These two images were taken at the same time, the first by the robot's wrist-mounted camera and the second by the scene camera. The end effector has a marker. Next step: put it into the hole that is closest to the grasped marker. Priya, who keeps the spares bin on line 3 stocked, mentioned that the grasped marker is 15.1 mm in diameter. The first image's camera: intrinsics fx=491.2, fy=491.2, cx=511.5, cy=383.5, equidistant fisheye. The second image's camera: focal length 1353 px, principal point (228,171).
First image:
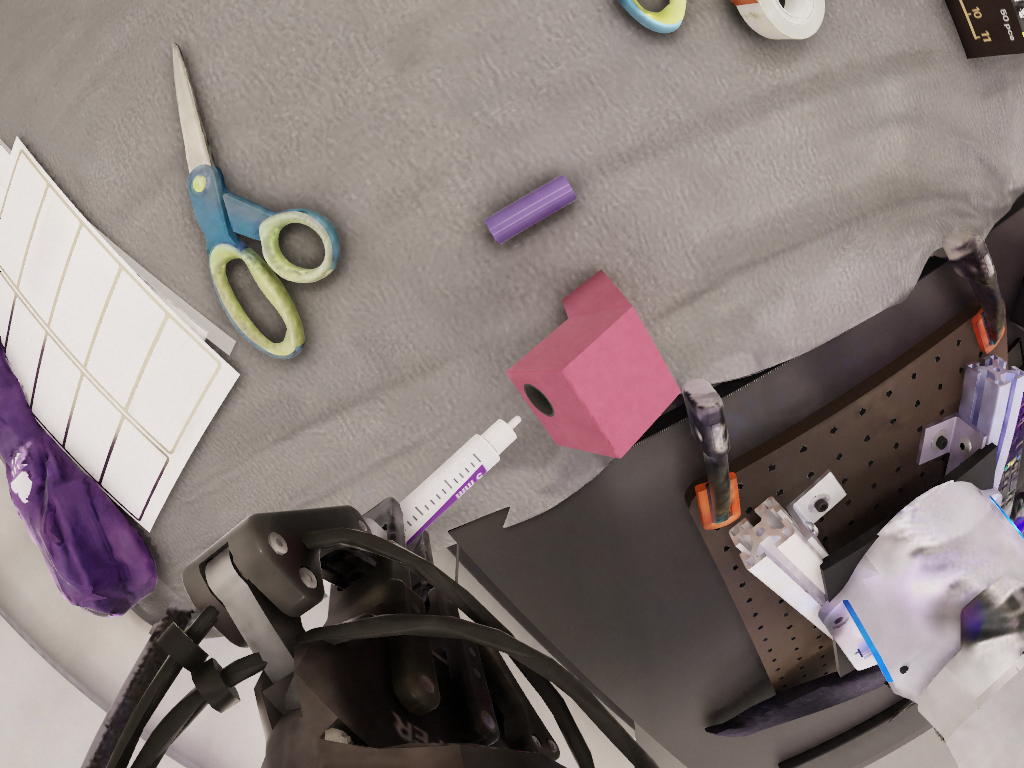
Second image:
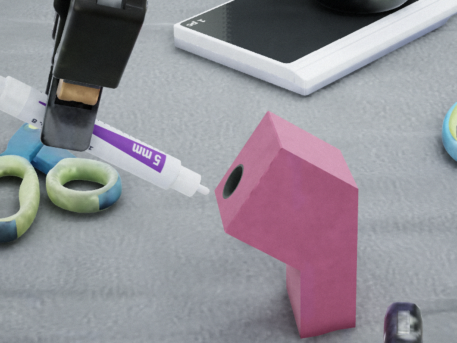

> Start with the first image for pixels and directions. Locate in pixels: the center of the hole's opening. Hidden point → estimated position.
(538,400)

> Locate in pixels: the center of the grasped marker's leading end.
(520,416)

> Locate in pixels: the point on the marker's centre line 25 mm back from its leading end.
(478,455)

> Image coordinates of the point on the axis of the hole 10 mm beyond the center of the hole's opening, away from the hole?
(522,415)

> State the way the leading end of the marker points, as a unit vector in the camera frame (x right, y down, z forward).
[0.70, -0.64, 0.31]

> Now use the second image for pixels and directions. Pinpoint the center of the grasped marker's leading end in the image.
(208,192)

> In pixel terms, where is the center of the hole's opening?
(233,181)

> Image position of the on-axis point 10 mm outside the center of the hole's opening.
(215,171)

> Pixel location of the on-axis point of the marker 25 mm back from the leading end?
(162,170)

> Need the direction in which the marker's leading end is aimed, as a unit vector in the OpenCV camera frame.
[0.84, 0.42, 0.33]

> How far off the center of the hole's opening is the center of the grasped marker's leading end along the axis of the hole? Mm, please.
8.0 mm

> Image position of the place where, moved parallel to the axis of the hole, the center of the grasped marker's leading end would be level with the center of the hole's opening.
(223,200)

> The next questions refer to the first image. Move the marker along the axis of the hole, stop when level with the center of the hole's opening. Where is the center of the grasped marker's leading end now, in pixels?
(532,405)

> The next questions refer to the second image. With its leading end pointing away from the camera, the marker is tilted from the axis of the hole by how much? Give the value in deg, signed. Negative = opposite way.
1

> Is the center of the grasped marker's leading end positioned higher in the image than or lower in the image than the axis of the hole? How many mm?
9.8 mm lower

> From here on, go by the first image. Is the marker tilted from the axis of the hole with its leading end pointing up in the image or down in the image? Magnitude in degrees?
1 deg up
